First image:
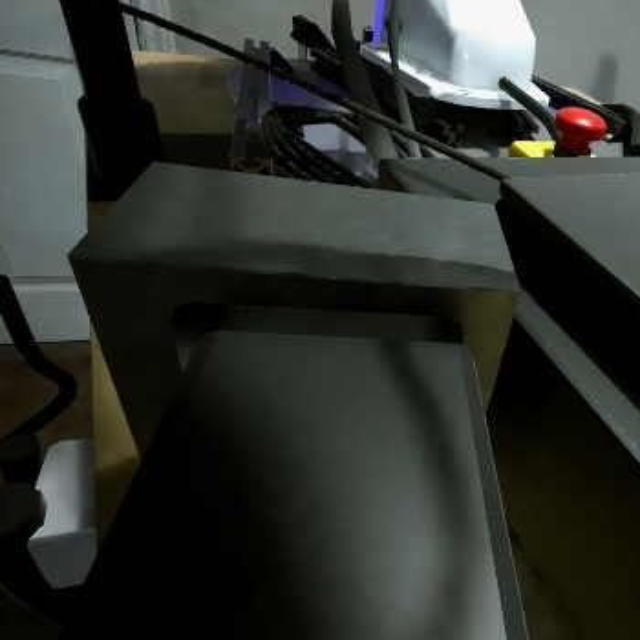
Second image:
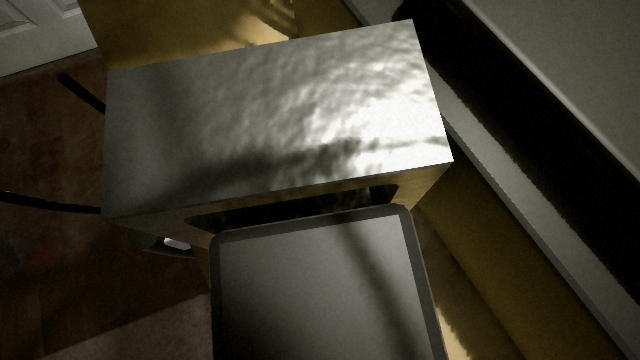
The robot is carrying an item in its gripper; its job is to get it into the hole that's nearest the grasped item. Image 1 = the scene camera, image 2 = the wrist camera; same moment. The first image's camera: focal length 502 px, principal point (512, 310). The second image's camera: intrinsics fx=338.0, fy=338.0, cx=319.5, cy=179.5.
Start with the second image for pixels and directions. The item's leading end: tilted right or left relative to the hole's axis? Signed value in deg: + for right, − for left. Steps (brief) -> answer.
Leading end at (310, 224)
30 mm back along its center line: (324, 315)
If it were straight, that would be at (324, 315)
The difference has a component of 0.3 px right
At about 3.09 px/mm, that's 0.3 / 3.09 = 0.1 mm
Its rear end leans asin(0.1 / 30) = 0° that way
Answer: 0

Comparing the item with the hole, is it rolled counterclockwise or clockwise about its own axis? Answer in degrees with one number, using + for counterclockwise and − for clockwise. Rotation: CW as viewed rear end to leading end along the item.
-1

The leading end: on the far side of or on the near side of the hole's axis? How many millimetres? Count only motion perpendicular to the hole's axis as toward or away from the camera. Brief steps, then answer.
The second image: leading end at (310, 224), hole at (296, 213)
The first image: leading end at (344, 379), hole at (327, 366)
Let g be the gap along the axis, d the offset away from the second image's camera, and s the offset to the right in the second image
s ≈ 4.5 mm
In the second image it looks 4.7 mm out along the axis: 0.98 g + 0.22 d = 4.7
In the first image it looks 2.9 mm out along the axis: 0.71 g + 0.71 d - 0.01 s = 2.9
Solving: g = 5.0 mm, d = -0.8 mm
Answer: Near side, 0.8 mm

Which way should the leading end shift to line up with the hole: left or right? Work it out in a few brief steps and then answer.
Leading end at (310, 224), hole at (296, 213)
Gap along the axis ≈ 5.0 mm
Pushed straight in, it lands at (308, 211)
Its miss has a component of 12.6 px right
Scale that way ≈ 2.8 px/mm
Offset = 12.6 / 2.8 = 4.5 mm
Answer: Left

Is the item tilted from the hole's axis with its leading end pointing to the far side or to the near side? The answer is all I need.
Far side

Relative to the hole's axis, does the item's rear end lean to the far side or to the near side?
Near side
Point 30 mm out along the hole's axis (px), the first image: (313, 461)
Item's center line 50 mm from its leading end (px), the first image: (324, 566)
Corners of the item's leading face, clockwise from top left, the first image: (205, 325), (469, 340), (451, 420), (218, 418)
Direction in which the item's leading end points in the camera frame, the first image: [-0.19, -0.59, 0.78]
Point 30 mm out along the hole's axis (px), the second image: (308, 301)
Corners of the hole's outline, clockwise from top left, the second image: (175, 218), (402, 181), (386, 209), (219, 236)
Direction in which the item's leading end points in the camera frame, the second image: [-0.15, -0.93, 0.35]
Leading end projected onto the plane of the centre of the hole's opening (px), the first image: (345, 365)
